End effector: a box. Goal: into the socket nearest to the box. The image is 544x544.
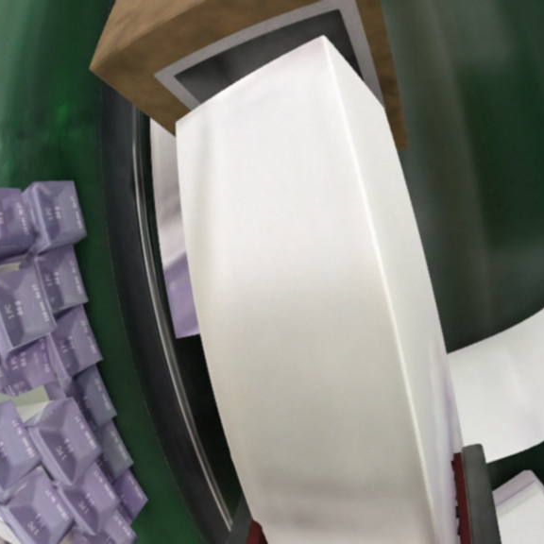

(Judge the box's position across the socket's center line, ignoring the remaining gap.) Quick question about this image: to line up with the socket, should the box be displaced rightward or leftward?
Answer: It should be displaced leftward.
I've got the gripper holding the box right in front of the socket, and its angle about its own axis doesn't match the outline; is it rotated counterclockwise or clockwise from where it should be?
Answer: It's rotated 12° counterclockwise from where it should be.
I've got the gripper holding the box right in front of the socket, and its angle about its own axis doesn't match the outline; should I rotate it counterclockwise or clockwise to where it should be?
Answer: Rotate it 12° clockwise.
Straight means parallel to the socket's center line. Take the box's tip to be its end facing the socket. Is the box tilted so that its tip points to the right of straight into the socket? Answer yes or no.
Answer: no
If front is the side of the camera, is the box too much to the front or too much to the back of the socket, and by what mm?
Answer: Too much to the front, 6 mm.
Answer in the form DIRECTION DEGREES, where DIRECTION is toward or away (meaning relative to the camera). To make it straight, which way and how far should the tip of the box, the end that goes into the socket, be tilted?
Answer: away 7
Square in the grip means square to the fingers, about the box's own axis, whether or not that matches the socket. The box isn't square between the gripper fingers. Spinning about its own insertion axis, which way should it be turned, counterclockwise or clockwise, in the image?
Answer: clockwise
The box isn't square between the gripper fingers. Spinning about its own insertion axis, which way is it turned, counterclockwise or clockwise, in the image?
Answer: counterclockwise
